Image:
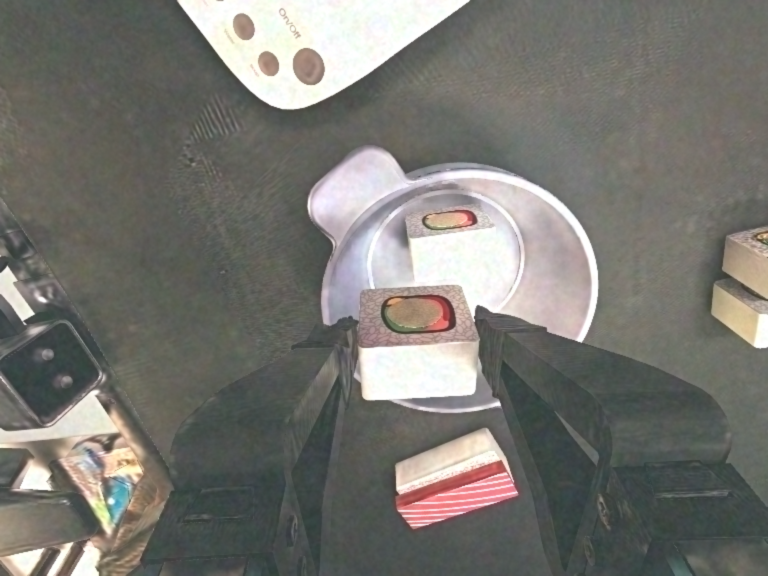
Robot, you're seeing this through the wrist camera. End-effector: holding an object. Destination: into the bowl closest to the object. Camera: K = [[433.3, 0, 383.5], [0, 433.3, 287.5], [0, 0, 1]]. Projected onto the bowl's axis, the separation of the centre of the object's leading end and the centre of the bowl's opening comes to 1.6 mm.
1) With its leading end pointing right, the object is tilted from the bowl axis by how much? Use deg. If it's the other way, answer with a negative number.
-1
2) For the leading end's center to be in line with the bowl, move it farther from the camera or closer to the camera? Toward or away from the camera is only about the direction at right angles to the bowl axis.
farther
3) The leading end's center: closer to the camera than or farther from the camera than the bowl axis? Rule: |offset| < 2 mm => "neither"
closer
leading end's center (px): (405, 308)
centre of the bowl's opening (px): (460, 310)
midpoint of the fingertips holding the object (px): (414, 323)
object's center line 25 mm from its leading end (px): (410, 342)
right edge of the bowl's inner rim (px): (595, 281)
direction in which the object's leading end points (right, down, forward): [-0.03, -0.48, 0.88]
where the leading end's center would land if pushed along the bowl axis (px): (405, 306)
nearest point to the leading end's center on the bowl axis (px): (460, 312)
